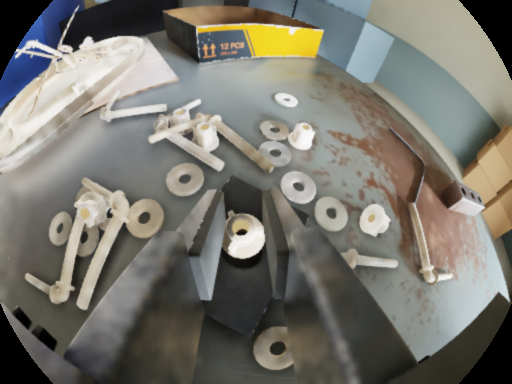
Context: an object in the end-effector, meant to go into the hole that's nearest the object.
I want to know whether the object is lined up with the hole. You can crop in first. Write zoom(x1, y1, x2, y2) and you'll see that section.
zoom(190, 190, 290, 290)
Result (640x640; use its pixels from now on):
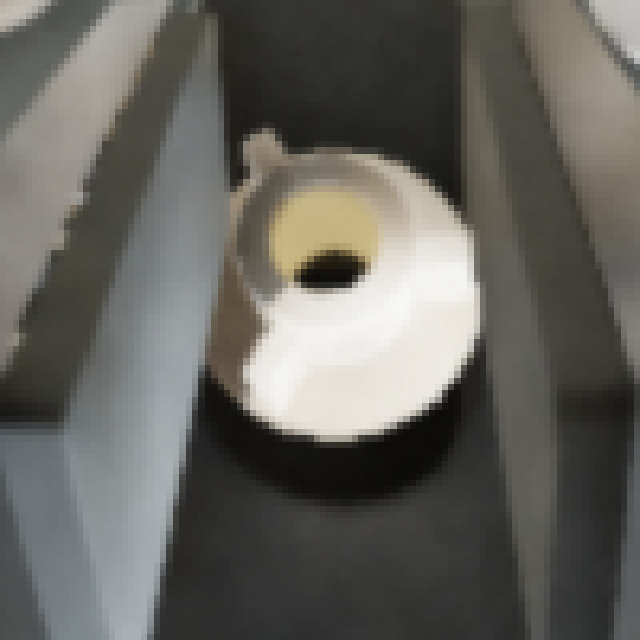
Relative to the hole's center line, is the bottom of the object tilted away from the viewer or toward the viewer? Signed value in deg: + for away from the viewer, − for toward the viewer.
8
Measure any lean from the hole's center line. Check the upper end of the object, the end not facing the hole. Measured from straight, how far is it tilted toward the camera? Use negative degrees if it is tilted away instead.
8°
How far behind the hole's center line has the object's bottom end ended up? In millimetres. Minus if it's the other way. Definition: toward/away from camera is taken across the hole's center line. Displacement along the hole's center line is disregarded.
4.2
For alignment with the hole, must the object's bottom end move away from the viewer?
No
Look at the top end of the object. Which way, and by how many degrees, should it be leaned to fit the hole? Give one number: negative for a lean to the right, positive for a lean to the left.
-5°
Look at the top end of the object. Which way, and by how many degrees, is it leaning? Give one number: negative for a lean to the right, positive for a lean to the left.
+5°
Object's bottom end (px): (335, 295)
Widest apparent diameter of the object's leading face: 288 px
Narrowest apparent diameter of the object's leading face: 277 px
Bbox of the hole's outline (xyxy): [191, 227, 482, 504]
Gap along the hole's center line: 4.1 mm
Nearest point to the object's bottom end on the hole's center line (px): (342, 348)
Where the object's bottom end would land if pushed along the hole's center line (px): (332, 310)
